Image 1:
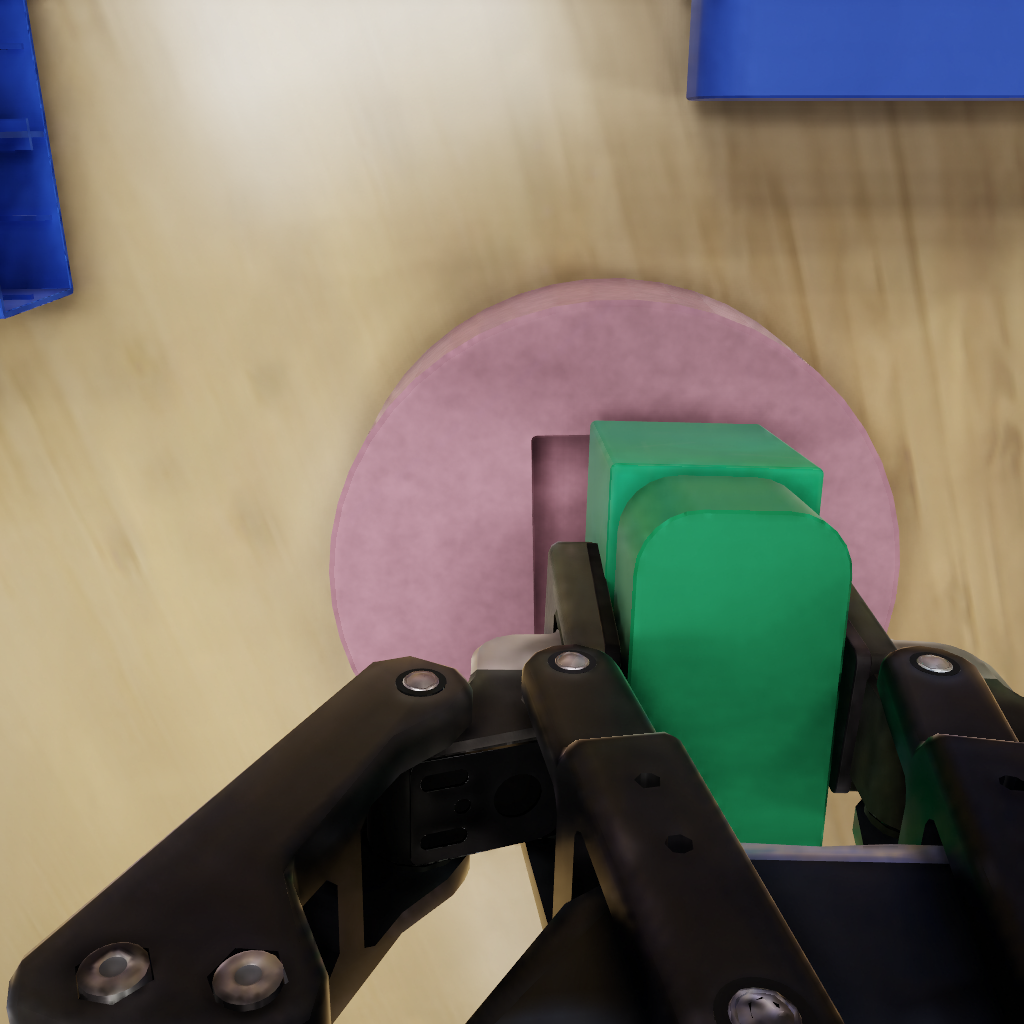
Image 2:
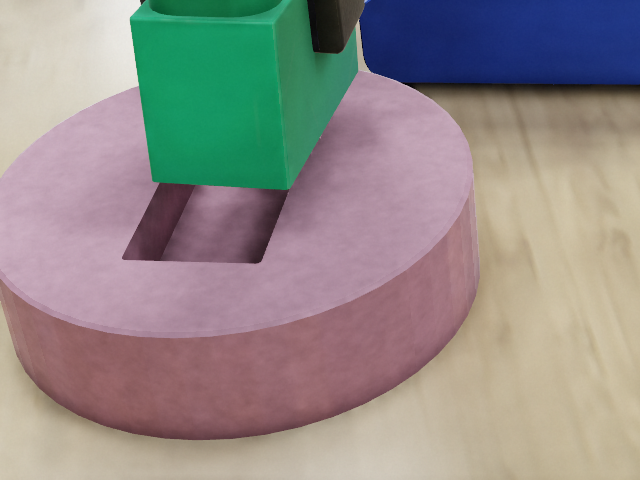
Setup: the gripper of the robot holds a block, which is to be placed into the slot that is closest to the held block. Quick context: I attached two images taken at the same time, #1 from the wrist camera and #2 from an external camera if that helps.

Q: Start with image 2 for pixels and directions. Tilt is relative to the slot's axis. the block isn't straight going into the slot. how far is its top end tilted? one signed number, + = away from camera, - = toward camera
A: +5°
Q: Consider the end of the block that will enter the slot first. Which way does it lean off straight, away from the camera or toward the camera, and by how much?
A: Toward the camera, 5°
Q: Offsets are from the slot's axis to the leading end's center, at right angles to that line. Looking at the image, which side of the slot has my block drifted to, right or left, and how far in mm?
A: Right, 10 mm
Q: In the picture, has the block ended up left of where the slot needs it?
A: No
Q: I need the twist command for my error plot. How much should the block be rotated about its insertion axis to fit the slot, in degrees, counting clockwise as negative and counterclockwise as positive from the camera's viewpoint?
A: 3°
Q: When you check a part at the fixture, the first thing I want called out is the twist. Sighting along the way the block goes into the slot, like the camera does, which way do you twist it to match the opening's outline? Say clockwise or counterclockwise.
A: counterclockwise
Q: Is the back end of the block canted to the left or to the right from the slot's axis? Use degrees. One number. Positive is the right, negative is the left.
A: 3
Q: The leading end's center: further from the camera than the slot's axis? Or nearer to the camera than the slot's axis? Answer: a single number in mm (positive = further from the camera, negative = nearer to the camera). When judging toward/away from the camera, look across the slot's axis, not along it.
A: 2
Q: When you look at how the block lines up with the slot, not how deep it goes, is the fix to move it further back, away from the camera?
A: No
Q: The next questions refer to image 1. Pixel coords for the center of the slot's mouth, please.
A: (612, 586)
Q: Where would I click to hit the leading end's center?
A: (666, 588)
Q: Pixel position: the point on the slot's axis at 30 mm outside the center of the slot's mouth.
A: (625, 659)
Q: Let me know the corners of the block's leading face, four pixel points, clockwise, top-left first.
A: (590, 420), (763, 424), (735, 742), (576, 739)
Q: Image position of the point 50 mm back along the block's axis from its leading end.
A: (719, 703)
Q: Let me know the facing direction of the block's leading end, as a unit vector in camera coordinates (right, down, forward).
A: [0.00, -0.25, 0.97]
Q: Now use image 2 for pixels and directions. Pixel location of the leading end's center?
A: (261, 122)
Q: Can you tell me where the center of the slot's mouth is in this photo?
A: (226, 180)
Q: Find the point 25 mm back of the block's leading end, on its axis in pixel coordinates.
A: (251, 20)
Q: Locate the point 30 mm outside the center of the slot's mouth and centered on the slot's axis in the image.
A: (205, 67)
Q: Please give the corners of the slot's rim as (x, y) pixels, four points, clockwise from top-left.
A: (197, 109), (320, 110), (260, 263), (120, 259)
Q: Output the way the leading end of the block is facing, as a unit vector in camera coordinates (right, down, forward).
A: [0.07, 0.87, 0.49]
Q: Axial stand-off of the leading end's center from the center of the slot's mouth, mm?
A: 12 mm
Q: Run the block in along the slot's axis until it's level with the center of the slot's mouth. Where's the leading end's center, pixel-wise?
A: (268, 168)
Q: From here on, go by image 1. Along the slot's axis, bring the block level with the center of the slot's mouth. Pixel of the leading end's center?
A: (658, 561)
